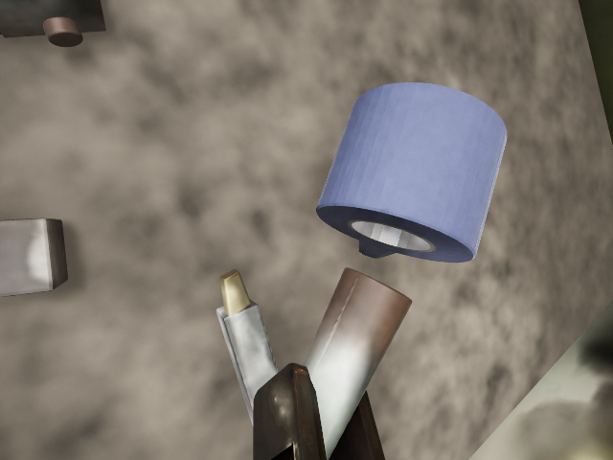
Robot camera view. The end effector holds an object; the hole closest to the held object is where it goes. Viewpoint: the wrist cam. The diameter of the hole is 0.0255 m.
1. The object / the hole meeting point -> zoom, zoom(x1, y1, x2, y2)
zoom(270, 180, 550, 460)
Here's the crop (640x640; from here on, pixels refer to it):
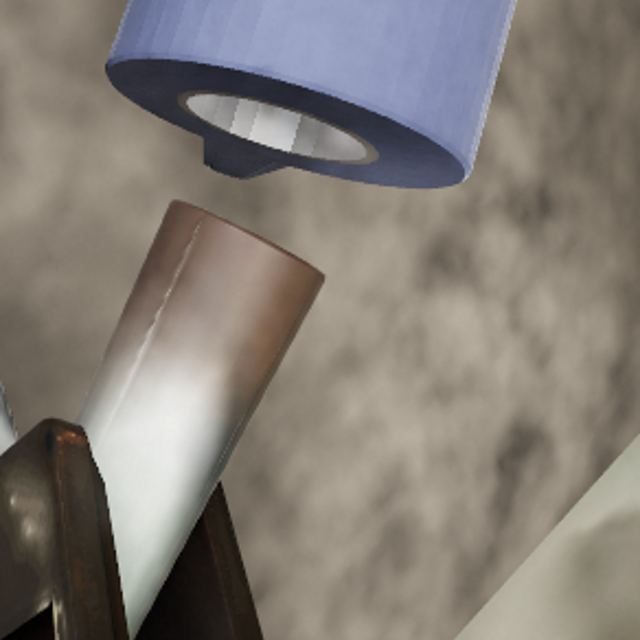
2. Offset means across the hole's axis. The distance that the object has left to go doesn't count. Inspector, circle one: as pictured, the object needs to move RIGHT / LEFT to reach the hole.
Left
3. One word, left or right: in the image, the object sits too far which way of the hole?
right
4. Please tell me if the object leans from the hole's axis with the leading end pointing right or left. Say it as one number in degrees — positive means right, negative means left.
9
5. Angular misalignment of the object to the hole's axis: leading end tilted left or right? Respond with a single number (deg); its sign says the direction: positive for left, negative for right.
-9
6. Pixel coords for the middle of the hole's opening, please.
(273, 129)
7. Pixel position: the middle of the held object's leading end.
(247, 236)
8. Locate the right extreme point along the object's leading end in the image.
(328, 277)
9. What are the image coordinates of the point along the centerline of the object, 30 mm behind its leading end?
(146, 442)
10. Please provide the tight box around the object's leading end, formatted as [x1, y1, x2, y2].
[172, 197, 327, 276]
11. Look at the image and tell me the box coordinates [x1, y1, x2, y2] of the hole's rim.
[186, 94, 367, 160]
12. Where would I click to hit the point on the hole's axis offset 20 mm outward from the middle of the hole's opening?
(230, 266)
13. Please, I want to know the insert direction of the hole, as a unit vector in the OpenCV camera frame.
[0.33, -0.93, 0.16]
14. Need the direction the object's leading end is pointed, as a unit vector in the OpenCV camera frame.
[0.46, -0.88, 0.11]
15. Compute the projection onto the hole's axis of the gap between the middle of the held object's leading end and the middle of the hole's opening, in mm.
16 mm
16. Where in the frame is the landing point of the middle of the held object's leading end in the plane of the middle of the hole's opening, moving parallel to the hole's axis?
(280, 129)
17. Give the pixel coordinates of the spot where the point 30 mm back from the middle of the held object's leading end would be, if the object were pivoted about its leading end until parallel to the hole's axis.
(178, 459)
